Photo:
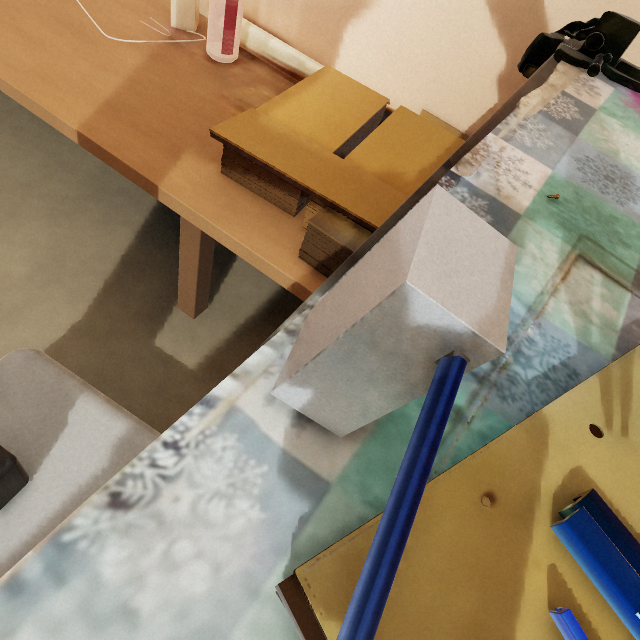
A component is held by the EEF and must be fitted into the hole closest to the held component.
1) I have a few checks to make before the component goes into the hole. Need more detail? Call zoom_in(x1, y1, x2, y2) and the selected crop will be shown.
zoom_in(360, 290, 530, 460)
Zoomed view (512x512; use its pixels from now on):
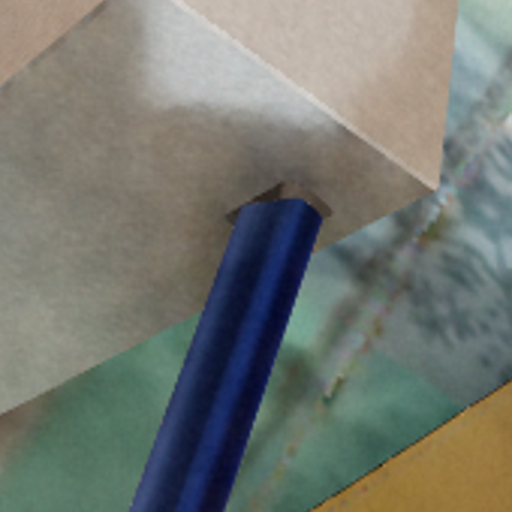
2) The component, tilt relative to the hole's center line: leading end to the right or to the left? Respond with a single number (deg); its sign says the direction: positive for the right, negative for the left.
7
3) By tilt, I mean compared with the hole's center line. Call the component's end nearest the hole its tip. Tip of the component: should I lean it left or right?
Left.
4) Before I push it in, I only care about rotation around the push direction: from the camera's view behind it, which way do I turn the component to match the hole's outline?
Counterclockwise
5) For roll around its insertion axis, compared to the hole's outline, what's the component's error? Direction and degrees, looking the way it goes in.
Clockwise 11°
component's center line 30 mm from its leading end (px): [195, 459]
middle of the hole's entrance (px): [278, 214]
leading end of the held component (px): [283, 211]
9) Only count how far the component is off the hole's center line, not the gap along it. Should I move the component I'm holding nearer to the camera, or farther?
I should move it farther.
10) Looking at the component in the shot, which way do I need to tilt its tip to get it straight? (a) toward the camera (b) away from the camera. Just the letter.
b
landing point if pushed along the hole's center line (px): [287, 190]
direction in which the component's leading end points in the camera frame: [0.42, -0.79, 0.44]
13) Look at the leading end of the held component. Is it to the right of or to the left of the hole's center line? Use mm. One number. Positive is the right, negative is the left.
0.4
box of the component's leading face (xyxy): [239, 195, 328, 226]
